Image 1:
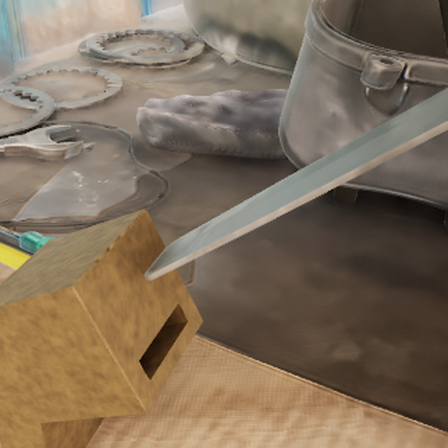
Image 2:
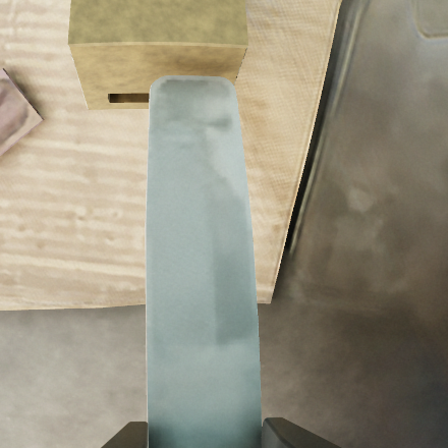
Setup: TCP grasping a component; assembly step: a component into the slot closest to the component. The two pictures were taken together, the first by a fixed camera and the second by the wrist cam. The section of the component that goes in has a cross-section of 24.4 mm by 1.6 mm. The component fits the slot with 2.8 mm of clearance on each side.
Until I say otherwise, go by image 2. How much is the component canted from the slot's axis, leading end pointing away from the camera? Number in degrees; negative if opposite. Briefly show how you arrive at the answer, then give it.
If it were straight, the component would be seen about 62° from end-on
It's seen about 51° from end-on
Its tail end leans 62 - 51 = 11° toward the camera, so its leading end points away from the camera
So: 11
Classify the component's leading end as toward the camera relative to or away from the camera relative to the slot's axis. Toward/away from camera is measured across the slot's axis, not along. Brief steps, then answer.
Image 2: leading end at (193, 76), slot at (156, 97)
Image 1: leading end at (155, 263), slot at (165, 339)
Let g be the gap along the axis, d the offset away from image 2's camera, and s the offset to the right in image 2
s ≈ 10.7 mm
In image 2 it looks -6.1 mm out along the axis: 0.91 g + 0.43 d - 0.02 s = -6.1
In image 1 it looks -22.5 mm across the axis (down is positive): 0.83 d - 0.55 s = -22.5
Solving: g = 3.0 mm, d = -20.0 mm
So: Toward
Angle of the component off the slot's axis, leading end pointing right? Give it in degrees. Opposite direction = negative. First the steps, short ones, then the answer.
Leading end at (193, 76)
50 mm back along its center line: (201, 246)
If it were straight, that would be at (196, 256)
The difference has a component of 3.9 px right
At about 4.13 px/mm, that's 3.9 / 4.13 = 0.9 mm
Its tail end leans asin(0.9 / 50) = 1° that way, so its leading end points left
So: -1
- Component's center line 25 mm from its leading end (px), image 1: (221, 228)
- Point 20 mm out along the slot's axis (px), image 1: (223, 329)
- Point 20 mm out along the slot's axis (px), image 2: (156, 157)
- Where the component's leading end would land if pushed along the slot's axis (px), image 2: (193, 68)
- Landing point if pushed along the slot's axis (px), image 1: (148, 265)
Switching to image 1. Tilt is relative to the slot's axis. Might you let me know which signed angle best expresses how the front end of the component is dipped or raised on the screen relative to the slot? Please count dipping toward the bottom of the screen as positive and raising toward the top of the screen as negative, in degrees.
+10°
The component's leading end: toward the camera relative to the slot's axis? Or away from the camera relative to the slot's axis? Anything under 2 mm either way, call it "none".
none
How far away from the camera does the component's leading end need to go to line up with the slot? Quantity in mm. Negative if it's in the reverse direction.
0.3
